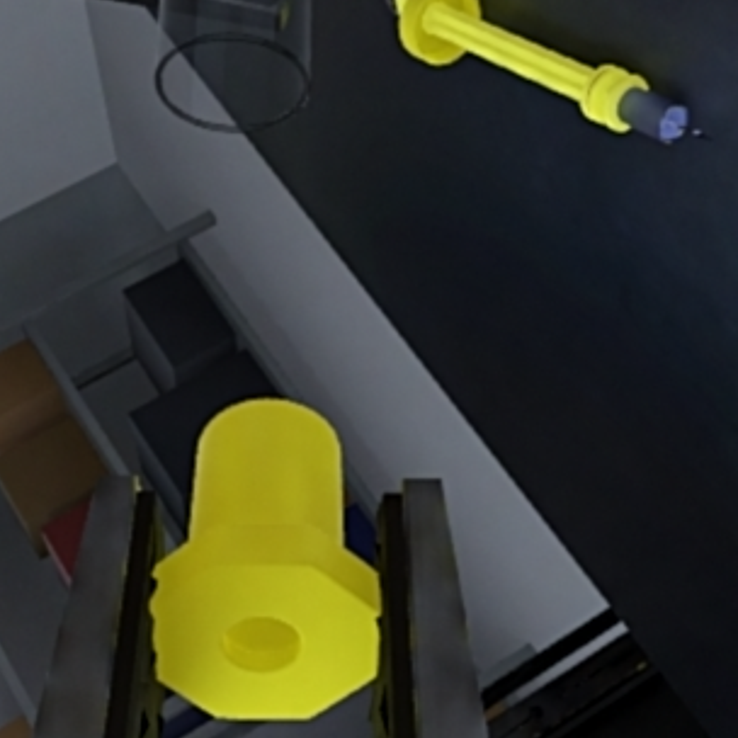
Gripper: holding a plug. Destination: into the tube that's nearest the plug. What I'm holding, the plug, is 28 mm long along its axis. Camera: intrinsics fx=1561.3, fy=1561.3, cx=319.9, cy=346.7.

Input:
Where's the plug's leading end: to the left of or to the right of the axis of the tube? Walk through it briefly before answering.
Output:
Leading end at [269, 451], tube at [232, 87]
Gap along the axis ≈ 43.6 mm
Pushed straight in, it lands at [277, 136]
Its miss has a component of 46.8 px to the right
Scale that way ≈ 8.11 px/mm
Offset = 46.8 / 8.11 = 5.8 mm
Answer: right
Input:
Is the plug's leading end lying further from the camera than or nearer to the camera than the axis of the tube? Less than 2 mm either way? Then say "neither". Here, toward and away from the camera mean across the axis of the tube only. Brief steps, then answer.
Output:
Leading end at [269, 451], tube at [232, 87]
Gap along the axis ≈ 43.6 mm
Pushed straight in, it lands at [277, 136]
Its miss has a component of 47.3 px further from the camera
Scale that way ≈ 4.91 px/mm
Offset = 47.3 / 4.91 = 9.6 mm
Answer: further
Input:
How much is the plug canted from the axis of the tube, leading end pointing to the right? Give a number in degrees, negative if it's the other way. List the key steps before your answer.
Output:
Leading end at [269, 451]
20 mm back along its center line: [264, 581]
If it were straight, that would be at [265, 622]
The difference has a component of 2.9 px to the left
At about 9.53 px/mm, that's 2.9 / 9.53 = 0.3 mm
Its rear end leans asin(0.3 / 20) = 1° that way, so its leading end points to the right
Answer: +1
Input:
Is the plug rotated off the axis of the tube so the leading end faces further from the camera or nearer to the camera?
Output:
further
